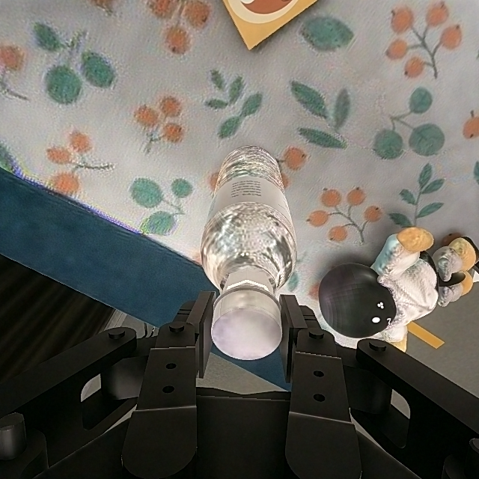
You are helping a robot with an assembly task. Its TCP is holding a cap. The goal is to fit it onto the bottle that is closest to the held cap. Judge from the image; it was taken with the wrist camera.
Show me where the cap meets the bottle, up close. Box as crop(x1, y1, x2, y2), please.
crop(200, 240, 310, 350)
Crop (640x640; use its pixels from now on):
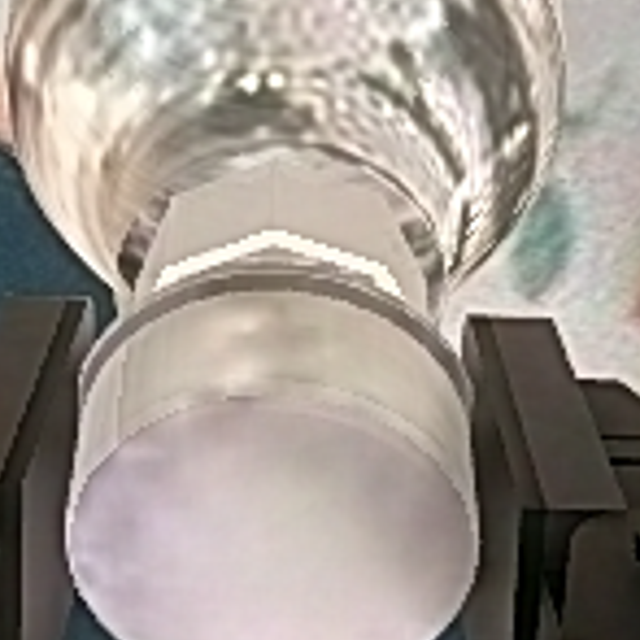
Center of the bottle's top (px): [278, 355]
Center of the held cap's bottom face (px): [274, 424]
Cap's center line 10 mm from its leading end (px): [271, 516]
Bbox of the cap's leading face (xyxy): [73, 261, 476, 572]
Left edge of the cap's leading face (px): [73, 418]
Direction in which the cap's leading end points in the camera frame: [0.04, -0.47, 0.88]
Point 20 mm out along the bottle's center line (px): [275, 523]
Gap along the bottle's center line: 13 mm
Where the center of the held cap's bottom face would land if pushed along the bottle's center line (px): [276, 319]

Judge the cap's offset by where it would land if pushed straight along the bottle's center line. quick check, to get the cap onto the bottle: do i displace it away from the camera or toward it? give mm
away from the camera, 4 mm

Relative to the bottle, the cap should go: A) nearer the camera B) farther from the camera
B

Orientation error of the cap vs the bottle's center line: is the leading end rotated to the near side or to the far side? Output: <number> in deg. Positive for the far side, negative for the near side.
0

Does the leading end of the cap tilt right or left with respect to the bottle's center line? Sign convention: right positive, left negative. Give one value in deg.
1

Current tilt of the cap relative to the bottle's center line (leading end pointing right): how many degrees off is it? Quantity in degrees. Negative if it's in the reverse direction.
1
